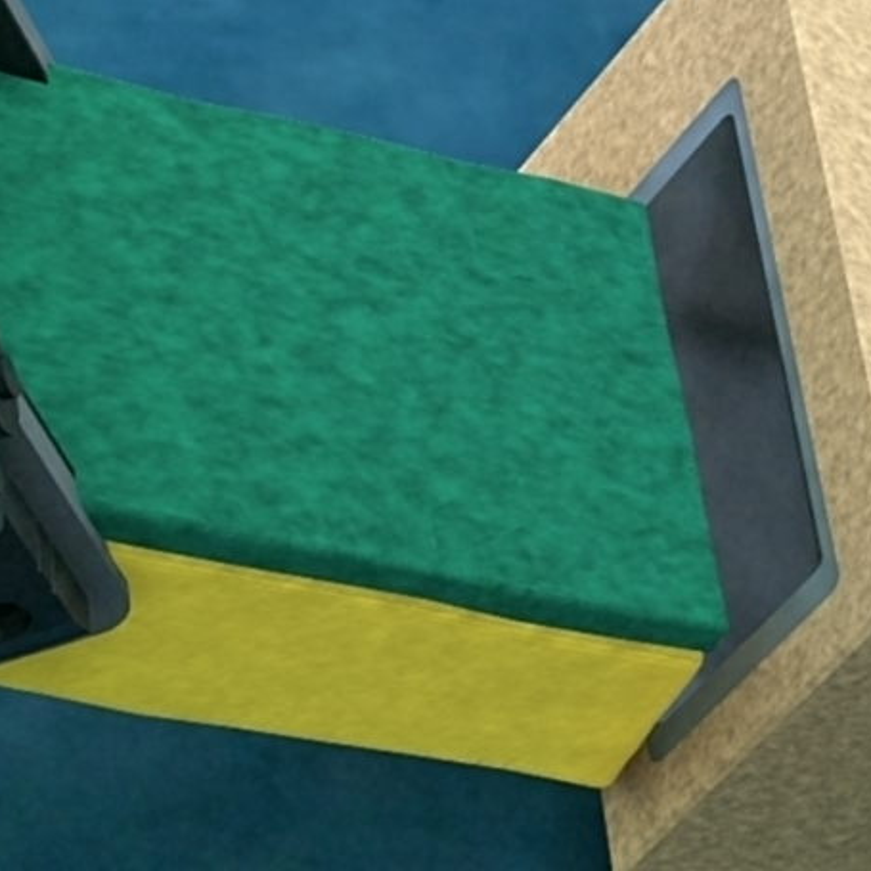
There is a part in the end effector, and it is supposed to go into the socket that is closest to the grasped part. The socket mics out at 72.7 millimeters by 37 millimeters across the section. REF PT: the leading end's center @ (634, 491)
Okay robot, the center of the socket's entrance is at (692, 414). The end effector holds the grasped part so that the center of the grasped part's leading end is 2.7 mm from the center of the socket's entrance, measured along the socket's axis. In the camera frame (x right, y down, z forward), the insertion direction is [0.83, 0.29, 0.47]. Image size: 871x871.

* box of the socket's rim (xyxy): [578, 105, 823, 738]
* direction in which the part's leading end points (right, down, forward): [0.89, 0.21, 0.41]
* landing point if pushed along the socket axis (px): (652, 497)

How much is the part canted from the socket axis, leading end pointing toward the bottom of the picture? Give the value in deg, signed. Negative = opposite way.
-5

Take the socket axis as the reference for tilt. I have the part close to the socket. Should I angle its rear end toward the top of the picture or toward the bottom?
Top

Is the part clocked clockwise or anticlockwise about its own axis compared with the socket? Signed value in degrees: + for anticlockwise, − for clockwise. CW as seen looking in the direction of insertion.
1

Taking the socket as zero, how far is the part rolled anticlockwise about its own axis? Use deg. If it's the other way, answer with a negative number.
1

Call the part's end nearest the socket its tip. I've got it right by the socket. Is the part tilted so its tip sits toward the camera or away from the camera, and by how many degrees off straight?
Tip toward the camera, 4°

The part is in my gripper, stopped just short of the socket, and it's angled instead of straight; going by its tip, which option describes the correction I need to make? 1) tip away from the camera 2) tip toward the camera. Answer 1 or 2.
1

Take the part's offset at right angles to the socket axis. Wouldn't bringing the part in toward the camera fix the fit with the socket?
Yes

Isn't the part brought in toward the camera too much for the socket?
No
